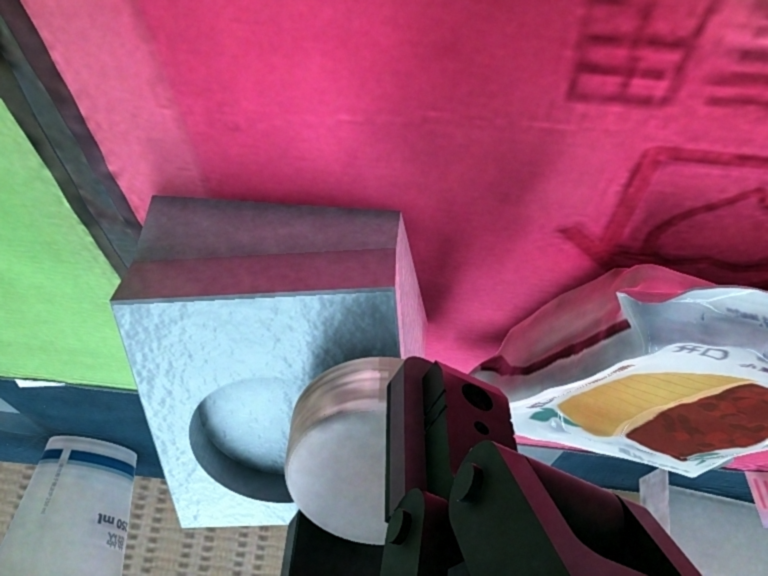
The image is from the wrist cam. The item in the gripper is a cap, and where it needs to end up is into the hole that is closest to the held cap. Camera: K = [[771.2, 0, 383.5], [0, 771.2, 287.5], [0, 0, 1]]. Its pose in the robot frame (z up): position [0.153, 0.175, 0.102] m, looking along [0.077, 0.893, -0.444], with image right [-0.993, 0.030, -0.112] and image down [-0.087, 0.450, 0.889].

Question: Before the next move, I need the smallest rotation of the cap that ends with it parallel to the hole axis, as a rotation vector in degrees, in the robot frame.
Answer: [-1, 0, 0]

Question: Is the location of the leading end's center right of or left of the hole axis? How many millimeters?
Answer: Right, 24.5 mm

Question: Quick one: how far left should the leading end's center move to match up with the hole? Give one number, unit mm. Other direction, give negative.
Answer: +24.5

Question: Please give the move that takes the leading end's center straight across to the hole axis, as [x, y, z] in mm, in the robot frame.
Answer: [26.1, 12.3, 10.0]

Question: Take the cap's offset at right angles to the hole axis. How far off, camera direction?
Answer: 18.2 mm too close to the camera.

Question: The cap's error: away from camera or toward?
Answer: Toward the camera.

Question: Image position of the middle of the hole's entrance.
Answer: [274, 443]

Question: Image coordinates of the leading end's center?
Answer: [382, 428]

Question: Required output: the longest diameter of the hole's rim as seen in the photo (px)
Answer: 173 px

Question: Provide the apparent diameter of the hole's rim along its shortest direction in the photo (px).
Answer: 125 px

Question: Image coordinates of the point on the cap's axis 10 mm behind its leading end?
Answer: [381, 461]

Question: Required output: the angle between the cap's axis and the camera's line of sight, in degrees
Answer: 42°

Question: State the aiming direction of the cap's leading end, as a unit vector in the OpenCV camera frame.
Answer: [0.03, -0.53, 0.85]

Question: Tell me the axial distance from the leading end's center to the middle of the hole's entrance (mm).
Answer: 10.2 mm

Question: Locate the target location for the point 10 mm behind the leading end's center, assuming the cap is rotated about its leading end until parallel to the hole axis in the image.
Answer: [381, 461]

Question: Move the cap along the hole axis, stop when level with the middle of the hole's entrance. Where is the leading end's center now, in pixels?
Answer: [384, 398]
